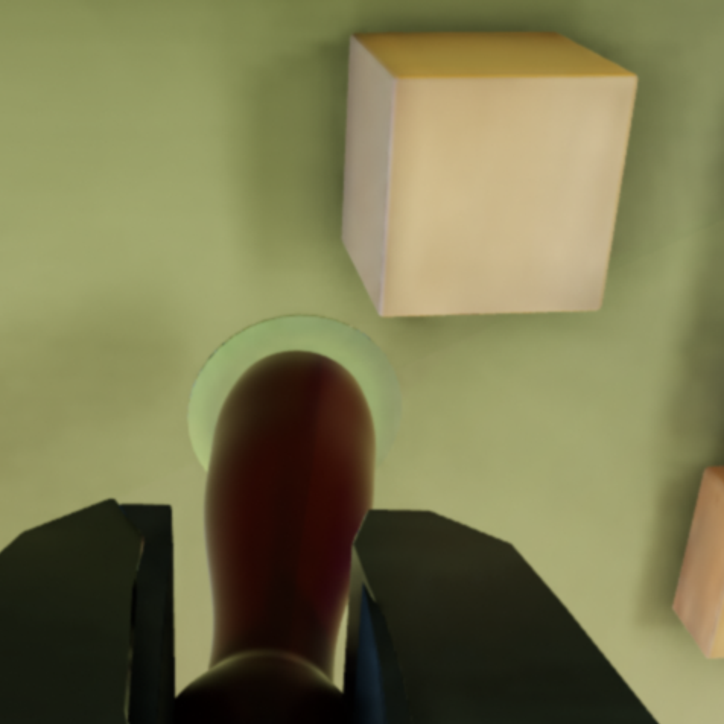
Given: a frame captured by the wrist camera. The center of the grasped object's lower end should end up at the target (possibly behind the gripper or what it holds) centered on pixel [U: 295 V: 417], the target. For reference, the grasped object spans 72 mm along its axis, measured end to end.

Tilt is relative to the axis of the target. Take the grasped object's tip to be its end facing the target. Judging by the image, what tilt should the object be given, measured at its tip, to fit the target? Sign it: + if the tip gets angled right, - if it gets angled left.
-9°
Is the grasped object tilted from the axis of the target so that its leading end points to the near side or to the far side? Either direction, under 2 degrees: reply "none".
Far side
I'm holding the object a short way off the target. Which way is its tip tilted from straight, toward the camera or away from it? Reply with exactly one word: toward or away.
away
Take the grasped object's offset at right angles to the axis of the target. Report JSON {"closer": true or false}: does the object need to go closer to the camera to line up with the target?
{"closer": false}
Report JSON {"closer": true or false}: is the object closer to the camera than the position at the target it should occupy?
{"closer": true}
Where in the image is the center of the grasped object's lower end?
(297, 411)
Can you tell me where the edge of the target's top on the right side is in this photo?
(400, 387)
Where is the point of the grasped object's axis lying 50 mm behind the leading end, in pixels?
(270, 675)
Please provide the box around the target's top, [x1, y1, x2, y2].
[187, 316, 402, 509]
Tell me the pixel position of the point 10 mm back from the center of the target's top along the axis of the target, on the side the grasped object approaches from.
(304, 447)
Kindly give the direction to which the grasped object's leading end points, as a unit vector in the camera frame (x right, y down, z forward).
[0.06, -0.49, 0.87]
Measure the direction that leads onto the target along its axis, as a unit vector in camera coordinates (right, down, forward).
[-0.11, -0.49, 0.86]
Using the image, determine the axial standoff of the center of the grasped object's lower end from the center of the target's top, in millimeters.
36.3 mm
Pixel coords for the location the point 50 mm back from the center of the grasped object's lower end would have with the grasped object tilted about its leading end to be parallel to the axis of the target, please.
(371, 675)
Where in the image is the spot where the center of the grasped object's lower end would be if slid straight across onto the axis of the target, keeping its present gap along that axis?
(330, 542)
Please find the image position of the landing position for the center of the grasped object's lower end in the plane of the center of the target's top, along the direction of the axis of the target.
(267, 302)
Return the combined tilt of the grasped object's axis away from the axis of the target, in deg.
10 degrees
